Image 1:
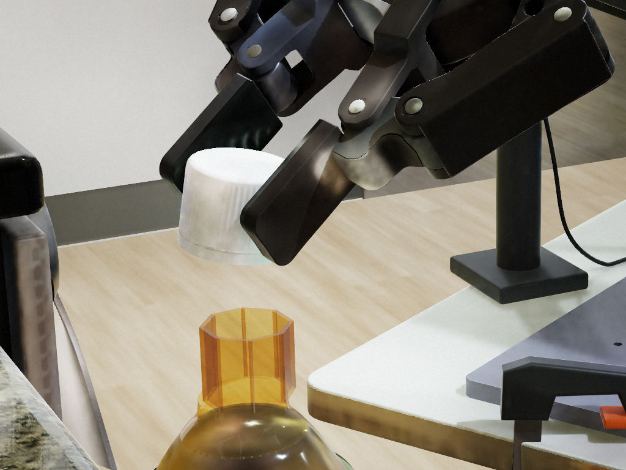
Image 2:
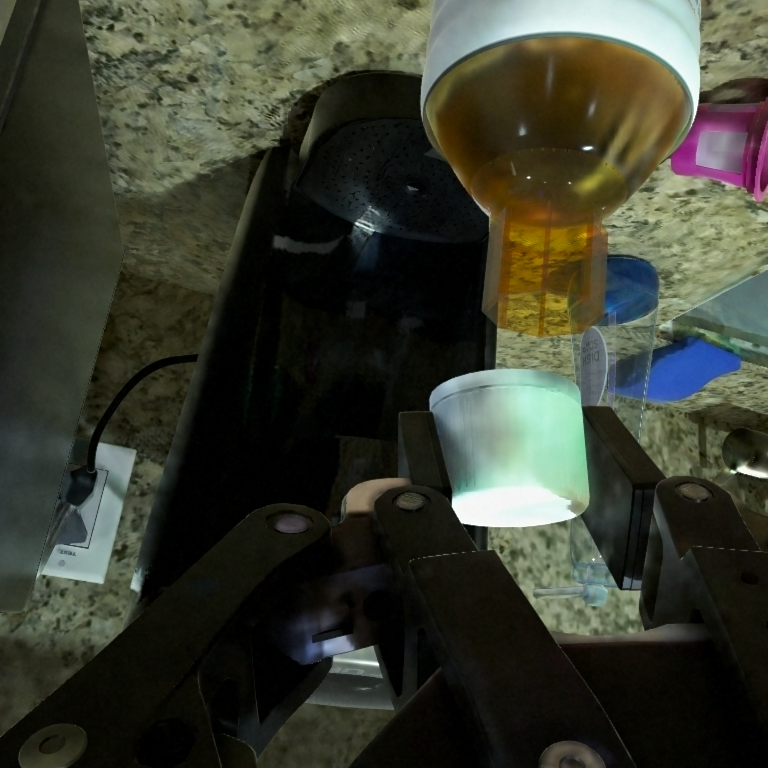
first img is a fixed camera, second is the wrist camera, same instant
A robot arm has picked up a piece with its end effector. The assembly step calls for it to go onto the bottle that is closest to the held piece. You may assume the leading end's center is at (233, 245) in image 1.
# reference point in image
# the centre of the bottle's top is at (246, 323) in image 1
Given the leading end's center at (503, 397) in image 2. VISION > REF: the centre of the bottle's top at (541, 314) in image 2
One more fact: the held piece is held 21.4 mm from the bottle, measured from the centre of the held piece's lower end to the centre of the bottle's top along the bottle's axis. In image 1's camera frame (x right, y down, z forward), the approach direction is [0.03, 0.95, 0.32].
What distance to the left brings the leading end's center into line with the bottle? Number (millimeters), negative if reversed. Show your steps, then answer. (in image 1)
Leading end at (233, 245), bottle at (246, 323)
Gap along the axis ≈ 21.4 mm
Pushed straight on, it lands at (236, 315)
Its miss has a component of 9.6 px to the left
Scale that way ≈ 3.51 px/mm
Offset = 9.6 / 3.51 = 2.7 mm
Answer: -2.7

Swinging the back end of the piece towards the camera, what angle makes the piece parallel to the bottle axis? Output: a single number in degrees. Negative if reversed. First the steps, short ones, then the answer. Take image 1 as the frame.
If it were straight, the piece would be seen about 71° from end-on
It's seen about 69° from end-on
Its back end leans 71 - 69 = 2° nearer to the camera, so its leading end points further from the camera
Answer: -2

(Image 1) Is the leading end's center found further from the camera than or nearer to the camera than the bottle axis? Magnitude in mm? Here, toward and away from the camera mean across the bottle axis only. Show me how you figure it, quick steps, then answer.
Image 1: leading end at (233, 245), bottle at (246, 323)
Image 2: leading end at (503, 397), bottle at (541, 314)
Let g be the gap along the axis, d the offset away from image 1's camera, and s the offset to the right in image 1
s ≈ -2.7 mm
In image 1 it looks 22.4 mm out along the axis: 0.93 g + 0.36 d = 22.4
In image 2 it looks -6.6 mm across the axis (right is positive): -0.66 d + 0.75 s = -6.6
Solving: g = 21.4 mm, d = 6.9 mm
Answer: 6.9 mm further

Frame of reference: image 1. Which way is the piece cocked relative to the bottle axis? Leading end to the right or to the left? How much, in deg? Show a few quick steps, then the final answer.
Leading end at (233, 245)
20 mm back along its center line: (239, 178)
If it were straight, that would be at (230, 177)
The difference has a component of 9.6 px to the right
At about 3.57 px/mm, that's 9.6 / 3.57 = 2.7 mm
Its back end leans asin(2.7 / 20) = 8° that way, so its leading end points to the left
Answer: 8 degrees left
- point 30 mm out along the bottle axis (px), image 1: (242, 223)
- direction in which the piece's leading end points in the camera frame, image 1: [-0.11, 0.93, 0.34]
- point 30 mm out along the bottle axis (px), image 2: (531, 443)
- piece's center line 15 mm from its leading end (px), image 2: (506, 465)
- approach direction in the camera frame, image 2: [0.13, -0.94, 0.31]
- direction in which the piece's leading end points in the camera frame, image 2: [0.02, -0.92, 0.39]
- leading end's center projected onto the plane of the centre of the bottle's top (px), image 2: (511, 306)

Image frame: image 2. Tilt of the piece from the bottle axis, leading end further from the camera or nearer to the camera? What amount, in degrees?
4 degrees further

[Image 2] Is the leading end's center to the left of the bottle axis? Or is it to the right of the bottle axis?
left
